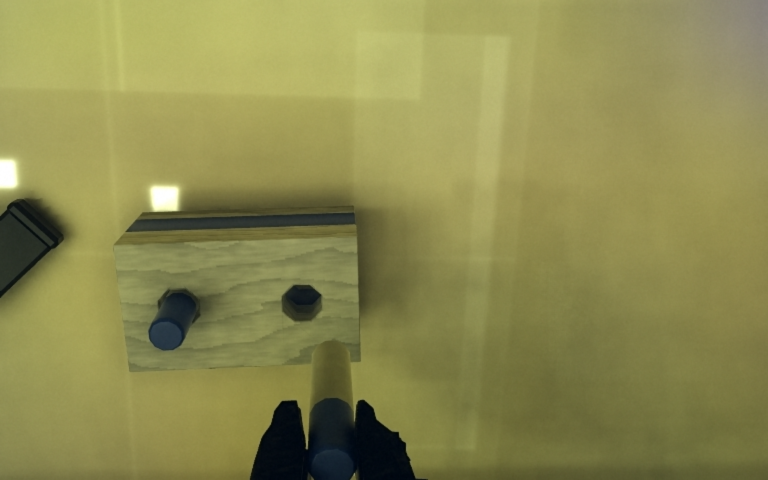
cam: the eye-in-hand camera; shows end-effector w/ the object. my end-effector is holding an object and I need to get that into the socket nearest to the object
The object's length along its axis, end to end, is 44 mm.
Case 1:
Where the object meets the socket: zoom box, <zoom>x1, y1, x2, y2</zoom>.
<zoom>230, 230, 430, 430</zoom>
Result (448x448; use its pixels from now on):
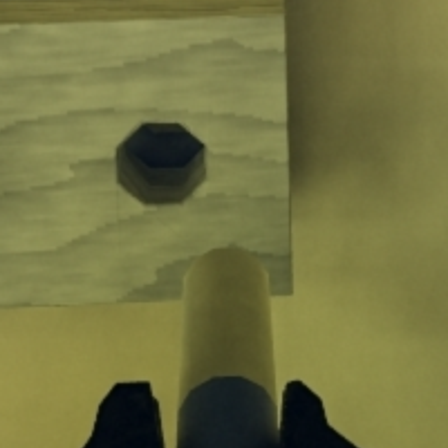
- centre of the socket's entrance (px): (162, 164)
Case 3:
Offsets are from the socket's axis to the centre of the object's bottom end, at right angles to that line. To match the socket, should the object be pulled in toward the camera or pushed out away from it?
Pulled in
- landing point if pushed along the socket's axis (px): (226, 179)
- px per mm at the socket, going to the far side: 7.9
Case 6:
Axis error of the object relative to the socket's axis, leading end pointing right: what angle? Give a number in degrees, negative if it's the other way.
0
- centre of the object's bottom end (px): (226, 285)
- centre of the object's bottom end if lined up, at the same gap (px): (151, 268)
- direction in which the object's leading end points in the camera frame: [-0.07, -0.29, 0.95]
